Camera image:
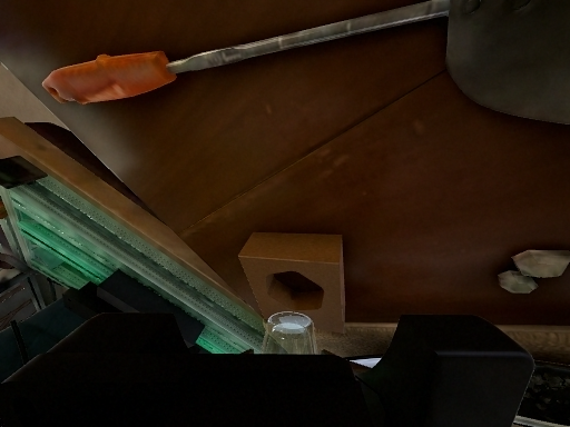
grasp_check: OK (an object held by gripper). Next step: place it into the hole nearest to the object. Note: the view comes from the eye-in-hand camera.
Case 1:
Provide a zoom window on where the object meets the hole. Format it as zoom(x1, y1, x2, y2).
zoom(230, 250, 350, 370)
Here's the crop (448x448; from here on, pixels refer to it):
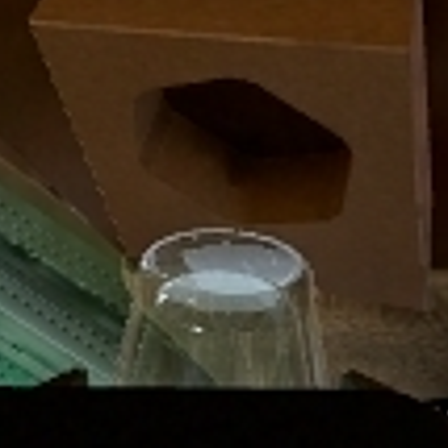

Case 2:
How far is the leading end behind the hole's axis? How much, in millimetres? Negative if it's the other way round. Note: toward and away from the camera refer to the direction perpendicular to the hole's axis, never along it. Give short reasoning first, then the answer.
Leading end at (225, 264), hole at (238, 157)
Gap along the axis ≈ 5.2 mm
Pushed straight in, it lands at (231, 241)
Its miss has a component of 81.2 px away from the viewer
Scale that way ≈ 2.66 px/mm
Offset = 81.2 / 2.66 = 30.5 mm
Answer: +30.5

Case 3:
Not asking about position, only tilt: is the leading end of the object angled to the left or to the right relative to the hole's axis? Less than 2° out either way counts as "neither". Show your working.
Leading end at (225, 264)
20 mm back along its center line: (221, 374)
If it were straight, that would be at (199, 366)
The difference has a component of 24.1 px to the right
At about 5.39 px/mm, that's 24.1 / 5.39 = 4.5 mm
Its tail end leans asin(4.5 / 20) = 13° that way, so its leading end points to the left
Answer: left

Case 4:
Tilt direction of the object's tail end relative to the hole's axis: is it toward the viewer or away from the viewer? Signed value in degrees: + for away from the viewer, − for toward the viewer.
+4

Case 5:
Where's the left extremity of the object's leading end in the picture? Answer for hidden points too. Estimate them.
(141, 255)

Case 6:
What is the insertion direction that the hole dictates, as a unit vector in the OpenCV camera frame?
[0.28, -0.54, 0.79]

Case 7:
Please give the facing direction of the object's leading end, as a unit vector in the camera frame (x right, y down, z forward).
[0.06, -0.64, 0.77]

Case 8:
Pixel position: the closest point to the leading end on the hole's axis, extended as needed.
(231, 181)
